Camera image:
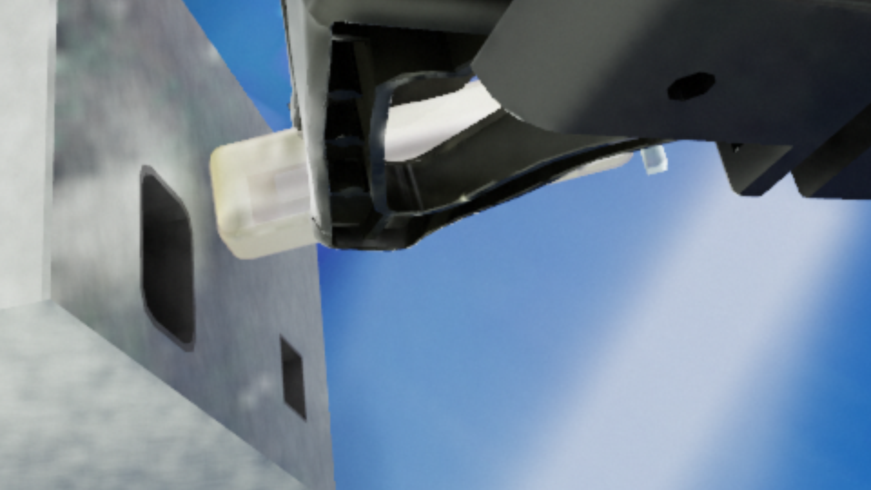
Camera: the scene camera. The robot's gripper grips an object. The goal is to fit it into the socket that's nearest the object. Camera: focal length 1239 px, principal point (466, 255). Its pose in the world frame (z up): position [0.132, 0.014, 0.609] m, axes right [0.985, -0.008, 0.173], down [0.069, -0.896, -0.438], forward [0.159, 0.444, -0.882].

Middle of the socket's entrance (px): (168, 259)
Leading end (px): (219, 207)
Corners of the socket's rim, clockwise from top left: (141, 162), (190, 215), (194, 352), (143, 309)
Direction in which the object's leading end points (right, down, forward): [-0.97, 0.24, 0.04]
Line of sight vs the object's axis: 77 degrees
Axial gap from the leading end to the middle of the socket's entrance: 3.1 mm
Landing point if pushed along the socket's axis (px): (198, 212)
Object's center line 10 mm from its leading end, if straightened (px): (291, 192)

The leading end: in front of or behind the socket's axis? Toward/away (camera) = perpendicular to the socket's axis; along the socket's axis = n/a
Behind

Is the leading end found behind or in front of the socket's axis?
Behind

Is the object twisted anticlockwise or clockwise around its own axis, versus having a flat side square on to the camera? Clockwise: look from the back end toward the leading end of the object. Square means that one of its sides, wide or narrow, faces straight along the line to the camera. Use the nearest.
Clockwise

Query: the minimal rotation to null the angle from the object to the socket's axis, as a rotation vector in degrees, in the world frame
[2, -3, -5]

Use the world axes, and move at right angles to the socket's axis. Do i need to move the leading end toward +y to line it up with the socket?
No

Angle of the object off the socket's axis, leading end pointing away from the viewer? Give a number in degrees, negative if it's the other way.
-5

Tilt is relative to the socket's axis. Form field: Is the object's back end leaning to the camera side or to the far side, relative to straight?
The back end leans 5° to the far side.

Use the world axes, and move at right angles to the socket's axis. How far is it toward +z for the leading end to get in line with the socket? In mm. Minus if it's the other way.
9.5

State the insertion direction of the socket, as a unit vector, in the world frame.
[-0.93, -0.11, -0.36]
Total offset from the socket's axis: 15.4 mm
